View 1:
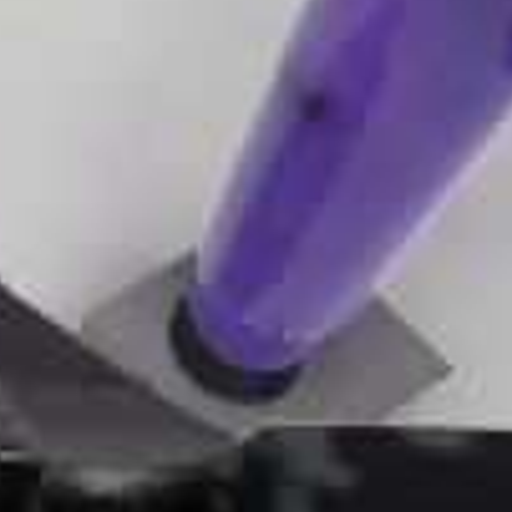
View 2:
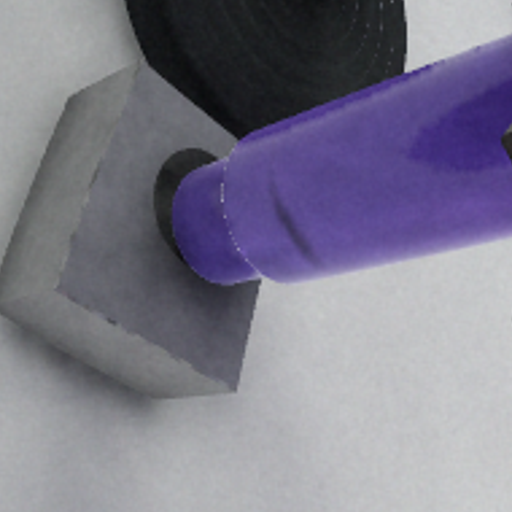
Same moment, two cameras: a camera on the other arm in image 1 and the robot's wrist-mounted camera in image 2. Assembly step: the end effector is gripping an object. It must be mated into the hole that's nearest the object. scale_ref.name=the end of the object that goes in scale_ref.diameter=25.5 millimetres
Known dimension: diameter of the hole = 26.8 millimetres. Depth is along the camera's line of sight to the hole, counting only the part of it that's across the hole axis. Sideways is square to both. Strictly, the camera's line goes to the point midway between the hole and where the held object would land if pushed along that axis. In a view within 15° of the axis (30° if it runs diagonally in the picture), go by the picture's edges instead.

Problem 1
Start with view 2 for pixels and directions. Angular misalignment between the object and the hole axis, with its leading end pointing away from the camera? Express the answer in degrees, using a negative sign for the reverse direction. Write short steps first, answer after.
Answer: Leading end at (215, 226)
50 mm back along its center line: (390, 174)
If it were straight, that would be at (390, 175)
The difference has a component of 0.9 px farther from the camera
At about 3.3 px/mm, that's 0.9 / 3.3 = 0.3 mm
Its tail end leans asin(0.3 / 50) = 0° that way
So: 0
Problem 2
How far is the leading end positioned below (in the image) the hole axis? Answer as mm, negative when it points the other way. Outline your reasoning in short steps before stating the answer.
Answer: Leading end at (215, 226), hole at (202, 209)
Gap along the axis ≈ 4.3 mm
Pushed straight in, it lands at (202, 229)
Its miss has a component of 19.9 px down in the image
Scale that way ≈ 4.69 px/mm
Offset = 19.9 / 4.69 = 4.2 mm
So: 4.2
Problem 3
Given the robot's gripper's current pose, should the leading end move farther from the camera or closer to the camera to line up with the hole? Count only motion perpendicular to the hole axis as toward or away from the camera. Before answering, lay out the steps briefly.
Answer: View 2: leading end at (215, 226), hole at (202, 209)
View 1: leading end at (250, 315), hole at (234, 341)
Let g be the gap along the axis, d the offset away from view 2's camera, and s the offset downward in view 2
s ≈ 4.2 mm
In view 2 it looks 1.6 mm out along the axis: 0.66 g + 0.75 d - 0.01 s = 1.6
In view 1 it looks 0.0 mm across the axis (right is positive): -0.93 d - 0.35 s = 0.0
Solving: g = 4.3 mm, d = -1.6 mm
So: Farther
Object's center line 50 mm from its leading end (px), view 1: (334, 174)
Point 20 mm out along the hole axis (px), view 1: (263, 293)
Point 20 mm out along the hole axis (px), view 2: (262, 190)
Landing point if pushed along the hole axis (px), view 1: (244, 325)
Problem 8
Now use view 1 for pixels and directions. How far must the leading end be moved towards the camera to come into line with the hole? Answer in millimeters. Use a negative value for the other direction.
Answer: 4.5
